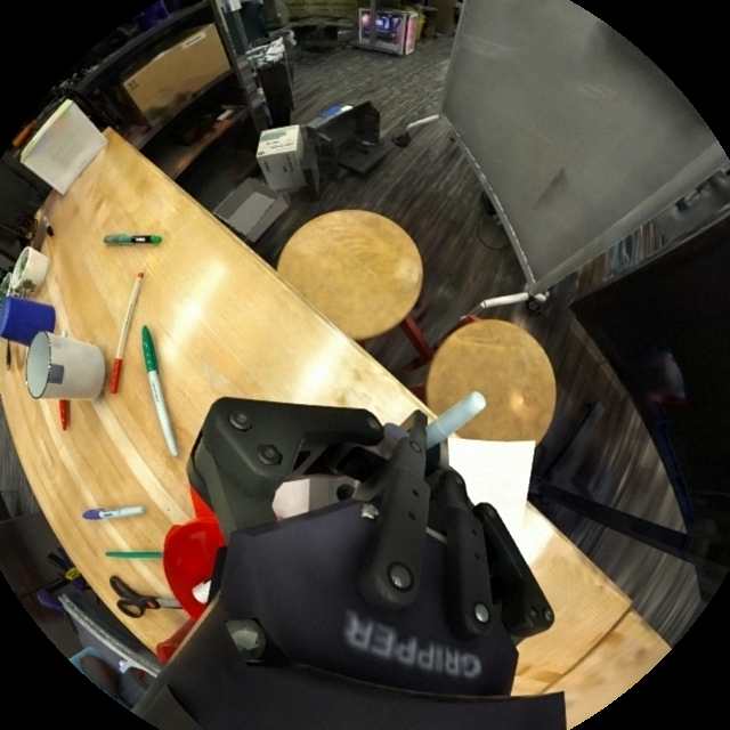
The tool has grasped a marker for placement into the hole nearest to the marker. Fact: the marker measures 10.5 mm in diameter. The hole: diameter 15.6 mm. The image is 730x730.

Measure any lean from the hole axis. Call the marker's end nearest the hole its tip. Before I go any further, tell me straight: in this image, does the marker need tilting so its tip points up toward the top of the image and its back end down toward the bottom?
Yes

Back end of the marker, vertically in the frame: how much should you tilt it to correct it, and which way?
2°, down

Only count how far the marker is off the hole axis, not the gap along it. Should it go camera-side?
No.

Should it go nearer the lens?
No

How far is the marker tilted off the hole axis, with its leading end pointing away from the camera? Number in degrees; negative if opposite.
-1

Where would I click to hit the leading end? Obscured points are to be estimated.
(355, 486)

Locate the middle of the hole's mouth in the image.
(346, 494)

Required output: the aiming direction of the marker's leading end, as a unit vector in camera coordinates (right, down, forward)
[-0.48, 0.61, 0.63]

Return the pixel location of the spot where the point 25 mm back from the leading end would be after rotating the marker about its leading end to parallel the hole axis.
(375, 475)

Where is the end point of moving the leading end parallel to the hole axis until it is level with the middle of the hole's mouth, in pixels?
(343, 493)
